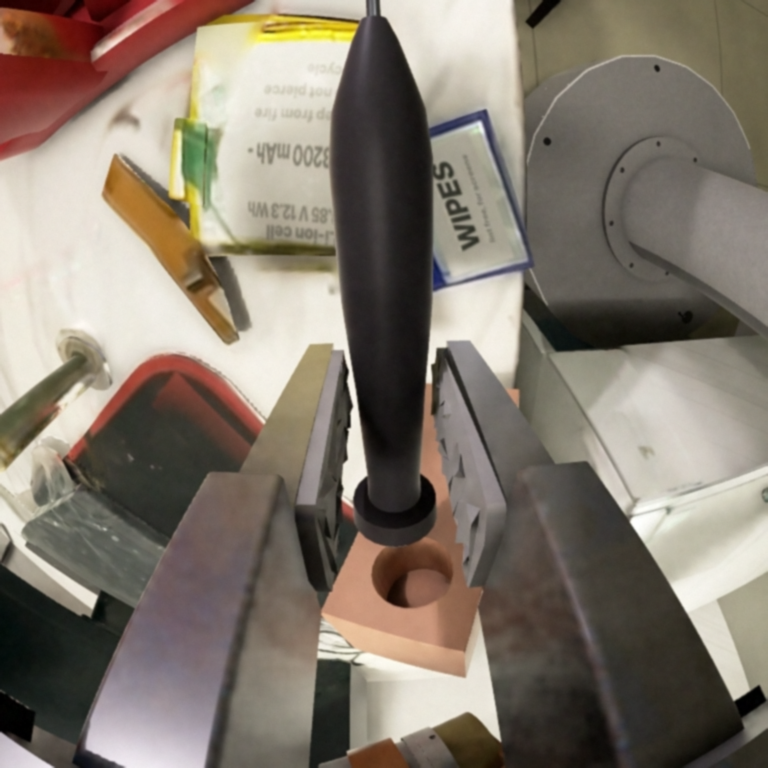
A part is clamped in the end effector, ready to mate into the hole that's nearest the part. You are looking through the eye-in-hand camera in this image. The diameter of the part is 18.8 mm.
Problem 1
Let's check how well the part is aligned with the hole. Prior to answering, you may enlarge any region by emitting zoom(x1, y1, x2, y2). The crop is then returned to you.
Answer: zoom(120, 140, 590, 610)
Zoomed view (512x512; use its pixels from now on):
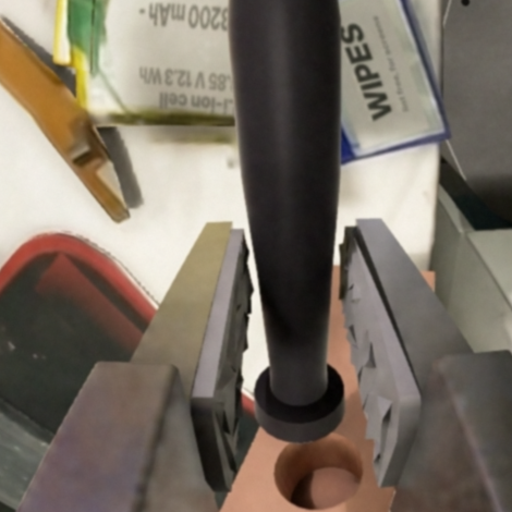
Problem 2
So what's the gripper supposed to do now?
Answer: Tilt the part's back end 9.0° to the left and 2.3° nearer to the camera, pivoting on its leading end. Then push it straight in.
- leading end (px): (300,412)
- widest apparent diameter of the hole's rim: 90 px
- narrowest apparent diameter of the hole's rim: 78 px
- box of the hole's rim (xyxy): [273, 431, 363, 509]
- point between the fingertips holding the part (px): (294,265)
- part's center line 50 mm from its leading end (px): (290,187)
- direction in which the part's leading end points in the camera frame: [0.04, 0.85, 0.53]
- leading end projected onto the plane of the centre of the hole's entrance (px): (317,468)
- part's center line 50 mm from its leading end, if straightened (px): (238,204)
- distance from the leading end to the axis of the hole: 0 mm
